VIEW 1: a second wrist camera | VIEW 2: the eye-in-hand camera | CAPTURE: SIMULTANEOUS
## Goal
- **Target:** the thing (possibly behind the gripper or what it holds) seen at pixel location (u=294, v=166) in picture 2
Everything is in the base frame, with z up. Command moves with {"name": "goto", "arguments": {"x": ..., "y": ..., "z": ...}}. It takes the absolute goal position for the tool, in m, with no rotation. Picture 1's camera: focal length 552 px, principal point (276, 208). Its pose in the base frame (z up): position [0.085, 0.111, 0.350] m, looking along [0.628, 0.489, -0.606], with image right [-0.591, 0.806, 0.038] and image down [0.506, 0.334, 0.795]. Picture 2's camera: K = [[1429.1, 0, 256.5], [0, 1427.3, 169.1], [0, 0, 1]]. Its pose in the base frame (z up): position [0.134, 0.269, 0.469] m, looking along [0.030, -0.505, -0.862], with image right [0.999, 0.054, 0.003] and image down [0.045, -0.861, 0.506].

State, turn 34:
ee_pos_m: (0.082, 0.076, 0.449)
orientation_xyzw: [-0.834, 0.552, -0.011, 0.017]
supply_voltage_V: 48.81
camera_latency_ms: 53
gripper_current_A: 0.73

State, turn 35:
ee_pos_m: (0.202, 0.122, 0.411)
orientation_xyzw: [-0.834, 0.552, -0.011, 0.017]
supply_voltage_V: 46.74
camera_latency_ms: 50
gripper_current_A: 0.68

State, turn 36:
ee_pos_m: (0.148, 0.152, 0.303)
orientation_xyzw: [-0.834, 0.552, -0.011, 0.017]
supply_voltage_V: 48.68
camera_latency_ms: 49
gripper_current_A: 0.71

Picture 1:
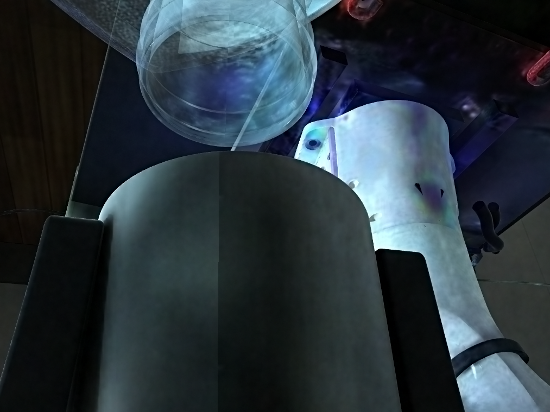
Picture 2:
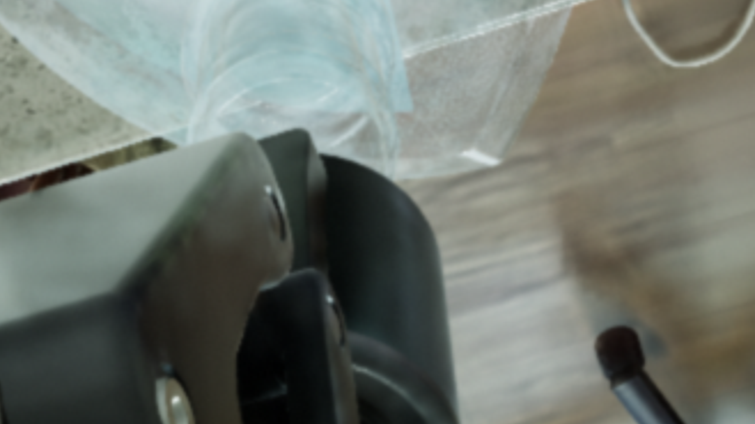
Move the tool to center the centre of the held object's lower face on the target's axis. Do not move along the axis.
{"name": "goto", "arguments": {"x": 0.149, "y": 0.150, "z": 0.303}}
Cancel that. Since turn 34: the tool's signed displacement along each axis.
(0.066, 0.076, -0.146)
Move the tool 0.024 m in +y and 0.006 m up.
{"name": "goto", "arguments": {"x": 0.148, "y": 0.176, "z": 0.309}}
